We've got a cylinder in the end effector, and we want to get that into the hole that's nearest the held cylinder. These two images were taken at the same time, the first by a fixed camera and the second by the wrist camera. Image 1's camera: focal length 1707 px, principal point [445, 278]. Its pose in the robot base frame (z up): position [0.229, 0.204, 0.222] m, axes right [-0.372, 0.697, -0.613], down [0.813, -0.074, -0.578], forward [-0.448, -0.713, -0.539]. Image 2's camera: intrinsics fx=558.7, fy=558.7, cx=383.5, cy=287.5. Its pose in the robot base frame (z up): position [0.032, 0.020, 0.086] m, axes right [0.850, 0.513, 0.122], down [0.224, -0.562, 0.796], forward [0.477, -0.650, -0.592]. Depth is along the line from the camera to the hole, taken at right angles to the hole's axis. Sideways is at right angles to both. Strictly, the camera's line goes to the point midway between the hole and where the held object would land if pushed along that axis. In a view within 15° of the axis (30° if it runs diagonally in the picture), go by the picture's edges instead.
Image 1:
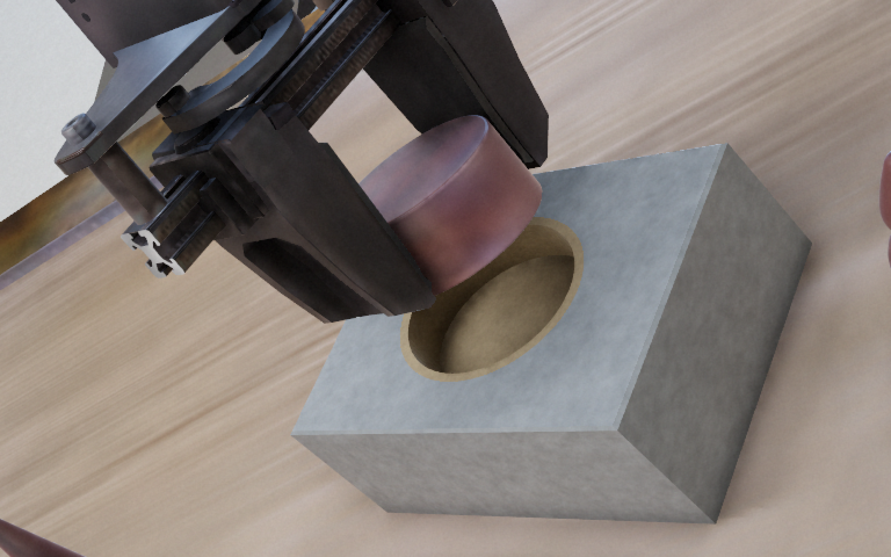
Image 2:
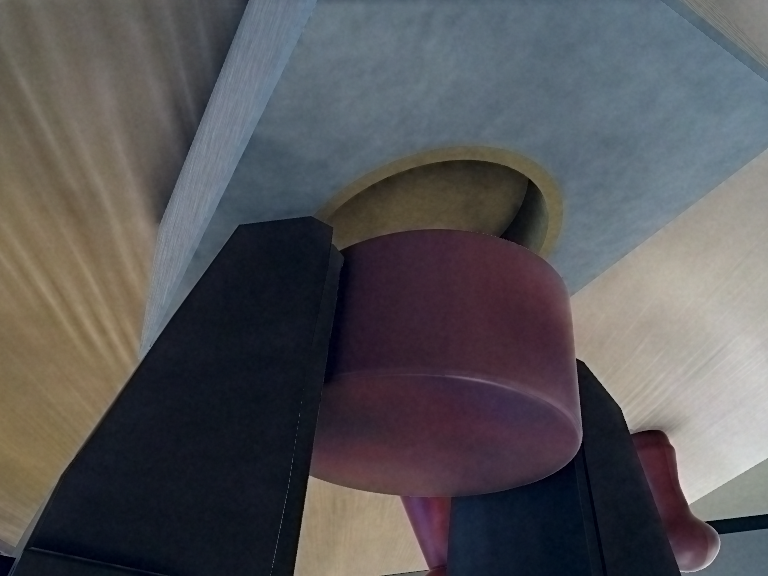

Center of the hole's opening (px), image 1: [488, 297]
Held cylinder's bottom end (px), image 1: [463, 241]
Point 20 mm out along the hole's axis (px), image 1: [425, 237]
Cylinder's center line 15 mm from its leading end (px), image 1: [415, 184]
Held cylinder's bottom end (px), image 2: [421, 323]
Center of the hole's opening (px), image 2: [420, 264]
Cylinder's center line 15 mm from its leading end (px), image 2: [411, 429]
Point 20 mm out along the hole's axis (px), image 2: [444, 380]
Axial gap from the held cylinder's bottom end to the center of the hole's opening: 13.1 mm
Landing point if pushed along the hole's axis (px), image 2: [406, 249]
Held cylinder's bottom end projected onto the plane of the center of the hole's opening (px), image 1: [503, 280]
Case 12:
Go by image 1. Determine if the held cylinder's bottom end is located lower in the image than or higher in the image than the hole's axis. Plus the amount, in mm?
Higher, 4.5 mm
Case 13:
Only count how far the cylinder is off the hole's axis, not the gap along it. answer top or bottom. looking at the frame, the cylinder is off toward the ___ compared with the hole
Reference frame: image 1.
top
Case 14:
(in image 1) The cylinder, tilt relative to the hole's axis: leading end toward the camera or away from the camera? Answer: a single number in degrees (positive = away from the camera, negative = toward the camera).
-13
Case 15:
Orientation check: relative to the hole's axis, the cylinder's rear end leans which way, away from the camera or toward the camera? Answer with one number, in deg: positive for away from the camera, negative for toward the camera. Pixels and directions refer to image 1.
13
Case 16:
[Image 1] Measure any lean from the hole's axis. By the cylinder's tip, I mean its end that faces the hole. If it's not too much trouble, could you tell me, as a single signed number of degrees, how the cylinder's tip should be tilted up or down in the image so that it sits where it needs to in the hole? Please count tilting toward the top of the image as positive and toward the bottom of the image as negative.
+6°
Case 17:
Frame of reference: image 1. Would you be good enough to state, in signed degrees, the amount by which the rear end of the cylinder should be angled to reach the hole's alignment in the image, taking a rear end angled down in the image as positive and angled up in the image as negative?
+6°
